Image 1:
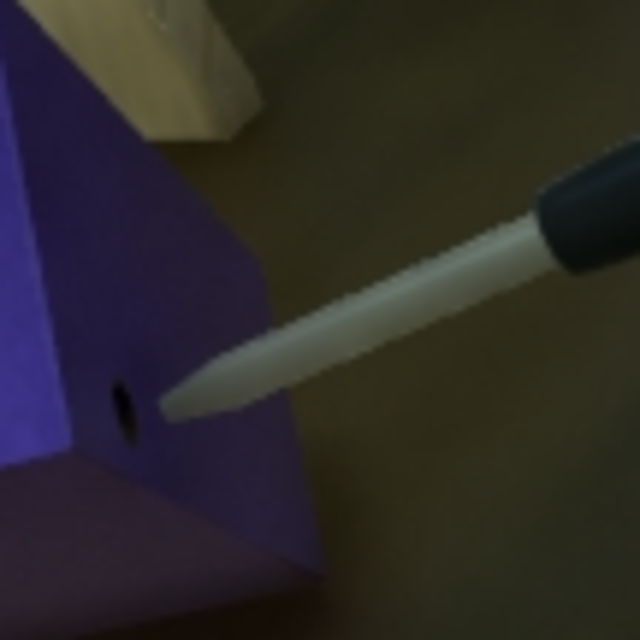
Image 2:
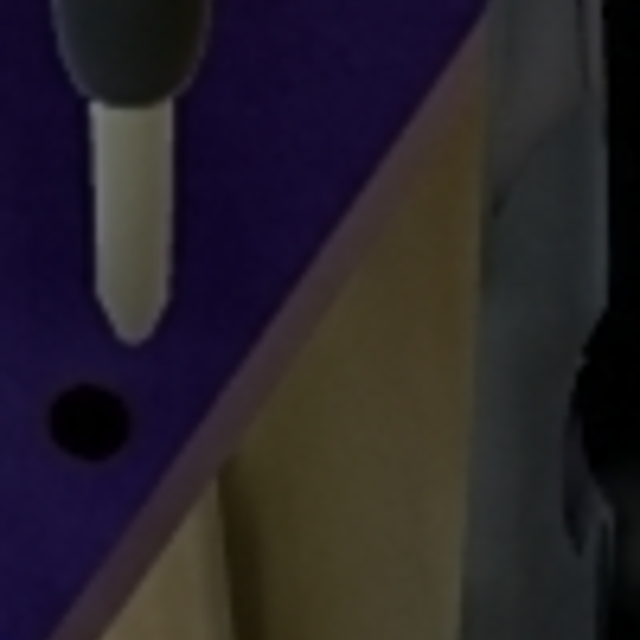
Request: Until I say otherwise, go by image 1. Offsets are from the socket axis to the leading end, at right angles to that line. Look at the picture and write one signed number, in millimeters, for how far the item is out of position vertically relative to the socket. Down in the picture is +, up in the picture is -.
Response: +1 mm

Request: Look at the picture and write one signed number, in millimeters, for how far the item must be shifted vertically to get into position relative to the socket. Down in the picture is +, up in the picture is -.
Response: -1 mm

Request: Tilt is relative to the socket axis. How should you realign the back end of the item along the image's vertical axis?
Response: Tilt it down

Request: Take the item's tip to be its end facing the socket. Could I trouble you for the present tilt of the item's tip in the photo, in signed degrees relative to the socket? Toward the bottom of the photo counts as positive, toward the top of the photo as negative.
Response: +9°

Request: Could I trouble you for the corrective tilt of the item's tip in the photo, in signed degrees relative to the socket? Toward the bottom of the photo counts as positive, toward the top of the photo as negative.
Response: -9°

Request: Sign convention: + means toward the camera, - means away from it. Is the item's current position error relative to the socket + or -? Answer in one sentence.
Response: The error is -.

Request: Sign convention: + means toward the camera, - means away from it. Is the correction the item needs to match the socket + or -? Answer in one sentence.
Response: The correction is +.

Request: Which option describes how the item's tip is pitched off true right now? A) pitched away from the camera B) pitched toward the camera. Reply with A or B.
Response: A

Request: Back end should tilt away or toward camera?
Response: away
